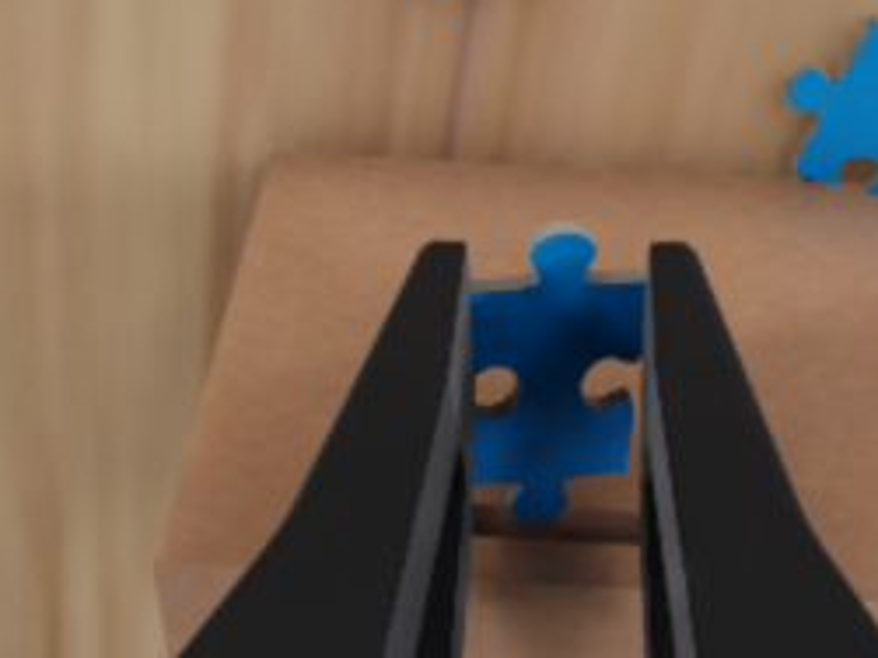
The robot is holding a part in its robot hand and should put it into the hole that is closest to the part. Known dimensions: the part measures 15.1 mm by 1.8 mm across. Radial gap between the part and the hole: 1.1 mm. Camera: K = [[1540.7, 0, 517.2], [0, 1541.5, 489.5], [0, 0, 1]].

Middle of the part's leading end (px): (536, 515)
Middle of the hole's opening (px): (565, 524)
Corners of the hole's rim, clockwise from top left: (469, 503), (661, 514), (662, 546), (467, 535)
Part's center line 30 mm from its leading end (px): (563, 226)
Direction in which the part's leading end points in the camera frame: [-0.06, 0.74, 0.67]
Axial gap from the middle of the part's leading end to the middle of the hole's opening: 1.1 mm
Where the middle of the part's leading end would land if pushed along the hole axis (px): (535, 523)
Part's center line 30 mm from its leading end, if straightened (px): (556, 233)
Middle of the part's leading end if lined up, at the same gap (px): (566, 516)
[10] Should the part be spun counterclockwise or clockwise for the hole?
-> Clockwise
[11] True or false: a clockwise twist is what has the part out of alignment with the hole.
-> False
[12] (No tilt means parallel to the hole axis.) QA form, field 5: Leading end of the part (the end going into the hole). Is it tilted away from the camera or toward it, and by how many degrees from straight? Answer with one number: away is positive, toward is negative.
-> -2°
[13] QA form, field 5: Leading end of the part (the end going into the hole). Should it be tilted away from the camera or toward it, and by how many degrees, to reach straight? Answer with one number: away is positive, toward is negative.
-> 2°
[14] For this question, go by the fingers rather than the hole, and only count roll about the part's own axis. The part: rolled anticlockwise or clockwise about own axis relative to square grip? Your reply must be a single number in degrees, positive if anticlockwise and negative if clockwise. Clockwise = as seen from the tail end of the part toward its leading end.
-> 14
